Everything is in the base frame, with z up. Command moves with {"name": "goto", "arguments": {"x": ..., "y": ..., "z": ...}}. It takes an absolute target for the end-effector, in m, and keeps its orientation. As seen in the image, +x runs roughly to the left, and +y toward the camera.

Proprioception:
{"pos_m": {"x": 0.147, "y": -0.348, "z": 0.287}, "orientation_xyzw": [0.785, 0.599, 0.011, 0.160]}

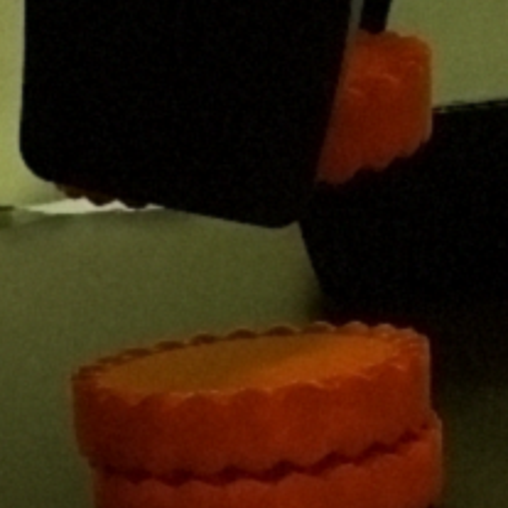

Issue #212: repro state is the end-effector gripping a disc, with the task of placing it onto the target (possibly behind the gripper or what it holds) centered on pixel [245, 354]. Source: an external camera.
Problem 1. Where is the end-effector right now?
{"x": 0.147, "y": -0.348, "z": 0.287}
